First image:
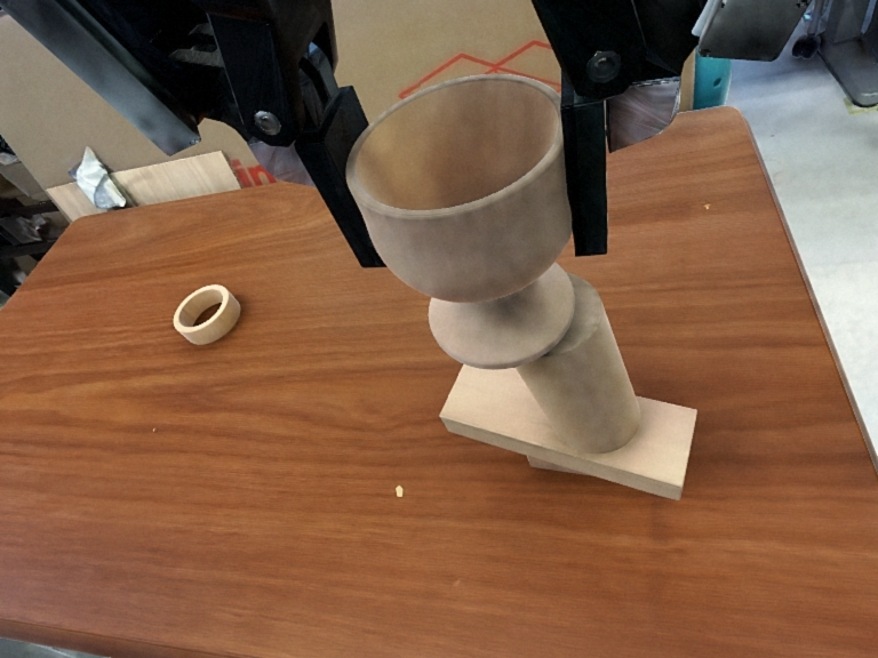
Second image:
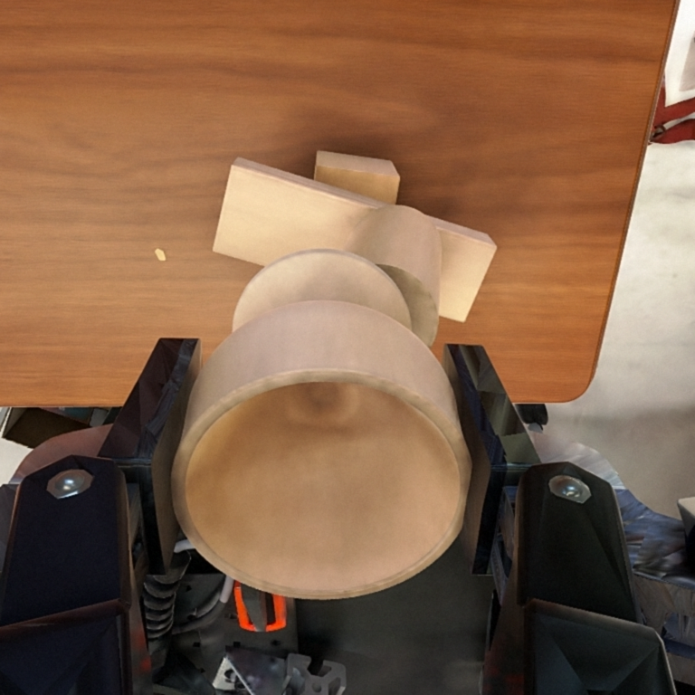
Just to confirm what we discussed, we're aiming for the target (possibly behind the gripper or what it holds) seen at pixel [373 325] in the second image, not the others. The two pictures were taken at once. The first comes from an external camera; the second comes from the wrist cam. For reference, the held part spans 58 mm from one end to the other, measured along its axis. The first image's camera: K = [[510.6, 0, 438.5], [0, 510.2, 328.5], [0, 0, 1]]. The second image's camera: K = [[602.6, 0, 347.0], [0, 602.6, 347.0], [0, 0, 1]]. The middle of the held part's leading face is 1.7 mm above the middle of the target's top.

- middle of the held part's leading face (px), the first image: (501, 310)
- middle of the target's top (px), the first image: (544, 310)
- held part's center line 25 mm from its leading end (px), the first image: (484, 250)
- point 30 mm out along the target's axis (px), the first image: (529, 233)
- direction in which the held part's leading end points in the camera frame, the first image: [0.26, 0.58, 0.77]
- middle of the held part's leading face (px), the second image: (322, 329)
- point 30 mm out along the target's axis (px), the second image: (383, 391)
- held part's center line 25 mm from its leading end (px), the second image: (323, 386)
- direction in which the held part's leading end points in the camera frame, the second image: [-0.04, -0.48, 0.88]
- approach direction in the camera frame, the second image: [-0.02, -0.46, 0.89]
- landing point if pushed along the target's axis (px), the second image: (322, 326)
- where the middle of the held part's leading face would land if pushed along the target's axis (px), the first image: (502, 314)
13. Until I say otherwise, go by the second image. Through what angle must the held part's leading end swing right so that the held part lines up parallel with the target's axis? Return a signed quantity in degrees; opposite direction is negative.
1
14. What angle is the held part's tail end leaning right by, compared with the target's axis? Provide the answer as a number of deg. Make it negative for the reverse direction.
1
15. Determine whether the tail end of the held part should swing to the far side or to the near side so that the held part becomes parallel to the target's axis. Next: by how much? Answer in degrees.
near side, 1°
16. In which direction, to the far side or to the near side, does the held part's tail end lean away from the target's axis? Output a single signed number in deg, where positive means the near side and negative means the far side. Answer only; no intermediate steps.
-1
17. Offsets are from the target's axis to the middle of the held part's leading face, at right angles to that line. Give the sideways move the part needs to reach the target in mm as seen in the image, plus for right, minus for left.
+12.2 mm
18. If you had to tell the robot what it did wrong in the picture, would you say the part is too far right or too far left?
I'd say it's too far left.
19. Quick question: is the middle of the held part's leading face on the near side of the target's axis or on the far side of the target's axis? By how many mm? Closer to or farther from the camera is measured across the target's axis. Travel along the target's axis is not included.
near side, 0.7 mm
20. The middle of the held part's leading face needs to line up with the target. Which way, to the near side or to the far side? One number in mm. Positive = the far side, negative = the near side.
0.7
